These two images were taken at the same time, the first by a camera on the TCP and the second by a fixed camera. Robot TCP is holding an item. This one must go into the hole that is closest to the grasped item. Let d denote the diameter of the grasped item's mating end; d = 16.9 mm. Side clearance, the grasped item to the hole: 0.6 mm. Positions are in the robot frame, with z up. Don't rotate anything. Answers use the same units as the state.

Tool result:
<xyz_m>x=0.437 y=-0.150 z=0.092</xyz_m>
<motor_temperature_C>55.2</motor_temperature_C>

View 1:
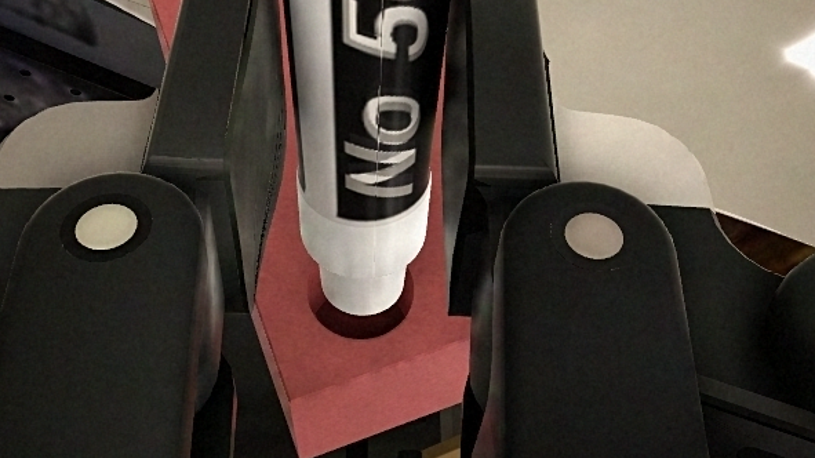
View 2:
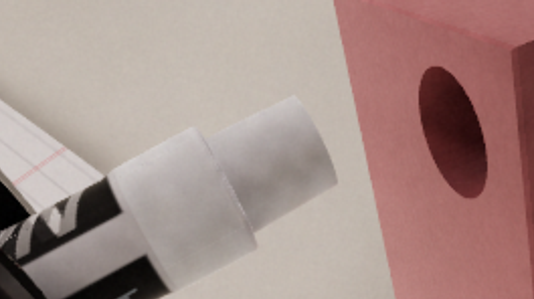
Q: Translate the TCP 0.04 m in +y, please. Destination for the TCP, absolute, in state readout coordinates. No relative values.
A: x=0.437 y=-0.110 z=0.092
